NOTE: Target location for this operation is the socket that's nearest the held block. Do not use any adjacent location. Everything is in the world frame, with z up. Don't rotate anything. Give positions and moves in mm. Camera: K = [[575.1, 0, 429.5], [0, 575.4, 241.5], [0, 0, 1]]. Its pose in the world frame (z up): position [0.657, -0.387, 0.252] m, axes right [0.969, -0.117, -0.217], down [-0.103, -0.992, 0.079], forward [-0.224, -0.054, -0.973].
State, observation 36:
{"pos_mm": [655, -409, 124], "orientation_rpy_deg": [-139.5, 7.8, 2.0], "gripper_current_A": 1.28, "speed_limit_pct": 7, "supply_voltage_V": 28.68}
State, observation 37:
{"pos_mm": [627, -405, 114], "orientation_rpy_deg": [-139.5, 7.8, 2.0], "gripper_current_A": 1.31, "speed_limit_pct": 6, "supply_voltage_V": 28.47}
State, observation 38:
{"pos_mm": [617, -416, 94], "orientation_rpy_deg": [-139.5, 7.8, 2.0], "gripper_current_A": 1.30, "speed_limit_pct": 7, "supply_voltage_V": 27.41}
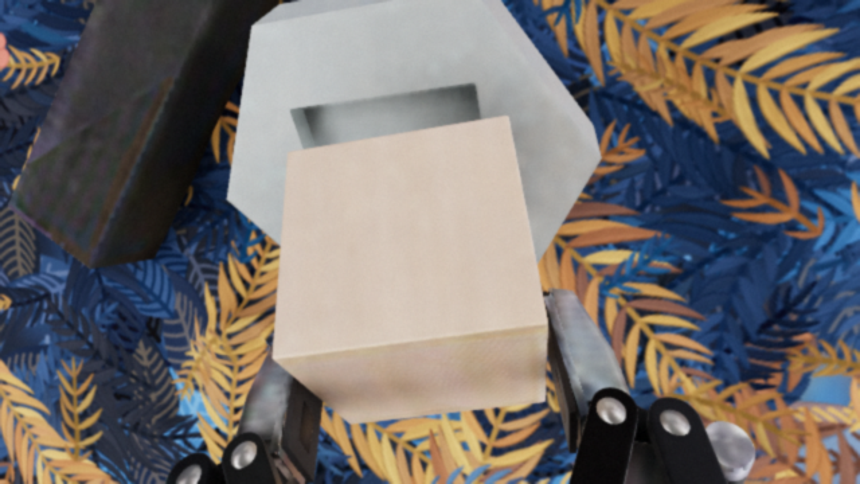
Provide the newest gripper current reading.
1.30 A
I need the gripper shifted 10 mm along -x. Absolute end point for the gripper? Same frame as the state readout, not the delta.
[607, -416, 94]
